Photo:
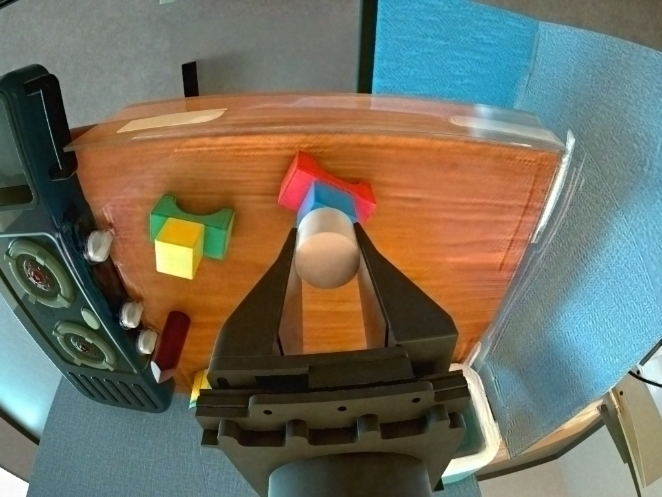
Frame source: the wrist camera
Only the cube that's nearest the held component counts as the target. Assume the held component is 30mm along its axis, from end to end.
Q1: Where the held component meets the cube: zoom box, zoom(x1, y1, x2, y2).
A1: zoom(240, 120, 460, 340)
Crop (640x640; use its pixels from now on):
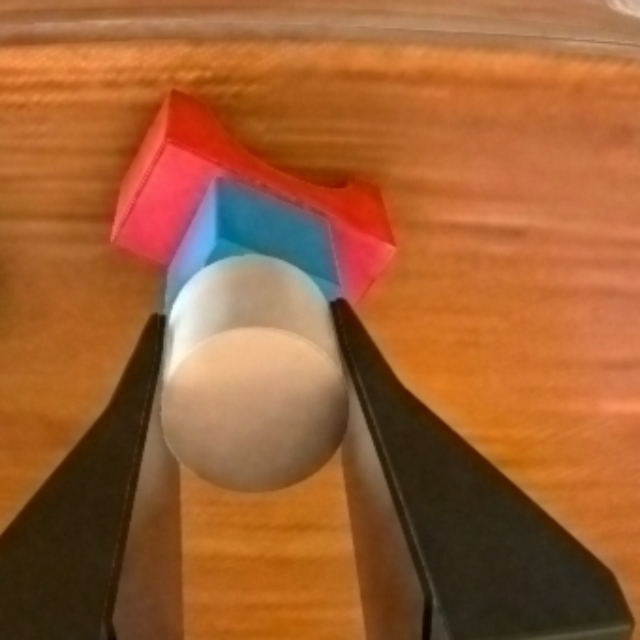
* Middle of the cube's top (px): [251, 317]
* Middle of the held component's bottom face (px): [250, 329]
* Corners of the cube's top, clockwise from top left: [218, 235], [346, 287], [280, 390], [159, 346]
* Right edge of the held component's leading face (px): [331, 326]
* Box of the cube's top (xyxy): [159, 235, 346, 390]
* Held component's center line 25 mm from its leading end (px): [254, 399]
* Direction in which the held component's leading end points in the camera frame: [-0.04, -0.46, 0.89]
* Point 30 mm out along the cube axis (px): [255, 410]
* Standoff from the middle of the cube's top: 27.5 mm
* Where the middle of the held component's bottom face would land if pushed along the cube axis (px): [247, 249]

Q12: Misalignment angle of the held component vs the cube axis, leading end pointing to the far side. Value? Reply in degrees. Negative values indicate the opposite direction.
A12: 10

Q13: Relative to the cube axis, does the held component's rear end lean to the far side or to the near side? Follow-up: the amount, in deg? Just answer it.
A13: Near side, 10 degrees

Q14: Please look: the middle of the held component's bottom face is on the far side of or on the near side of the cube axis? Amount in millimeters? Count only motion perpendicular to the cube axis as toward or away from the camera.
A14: Near side, 16.3 mm
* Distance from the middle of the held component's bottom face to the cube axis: 16.3 mm
